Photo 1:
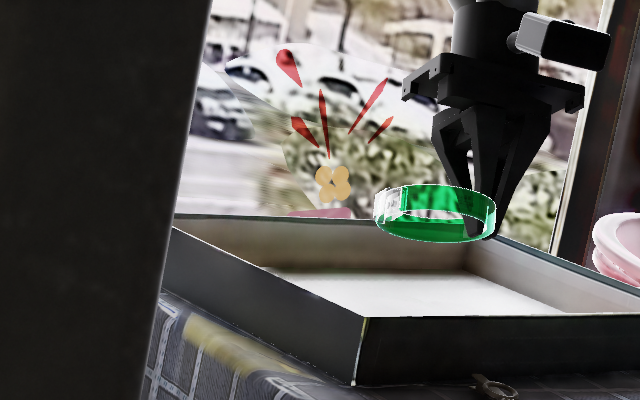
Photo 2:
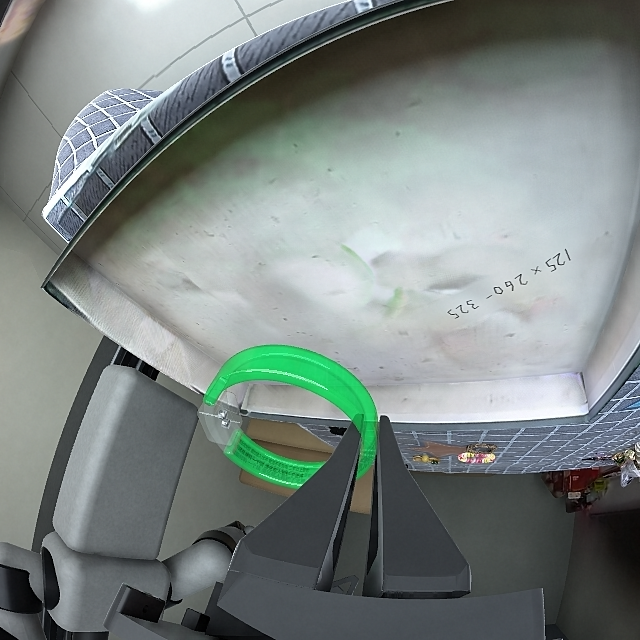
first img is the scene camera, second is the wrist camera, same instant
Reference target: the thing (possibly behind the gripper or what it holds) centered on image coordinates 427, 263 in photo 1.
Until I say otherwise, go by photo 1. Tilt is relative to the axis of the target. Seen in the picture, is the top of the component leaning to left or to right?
left
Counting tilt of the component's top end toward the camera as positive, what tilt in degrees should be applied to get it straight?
25°
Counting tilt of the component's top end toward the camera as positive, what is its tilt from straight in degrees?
-25°
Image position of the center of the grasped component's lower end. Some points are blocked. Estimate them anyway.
x=434, y=226
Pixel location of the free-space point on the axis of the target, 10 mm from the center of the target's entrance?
x=430, y=248
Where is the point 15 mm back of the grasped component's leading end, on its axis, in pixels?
x=436, y=203
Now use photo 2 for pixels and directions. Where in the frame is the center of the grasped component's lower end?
x=293, y=417
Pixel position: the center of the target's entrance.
x=308, y=365
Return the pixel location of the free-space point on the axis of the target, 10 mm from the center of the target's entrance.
x=303, y=386
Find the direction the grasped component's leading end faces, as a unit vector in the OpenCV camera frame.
[0.18, -0.52, 0.83]
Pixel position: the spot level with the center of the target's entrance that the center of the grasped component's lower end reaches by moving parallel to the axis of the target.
x=306, y=366
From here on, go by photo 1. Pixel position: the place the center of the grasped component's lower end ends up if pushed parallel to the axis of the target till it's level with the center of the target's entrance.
x=426, y=264
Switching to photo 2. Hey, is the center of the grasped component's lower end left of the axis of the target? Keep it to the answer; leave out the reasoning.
yes
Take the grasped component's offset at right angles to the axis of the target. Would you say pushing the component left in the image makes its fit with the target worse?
Yes
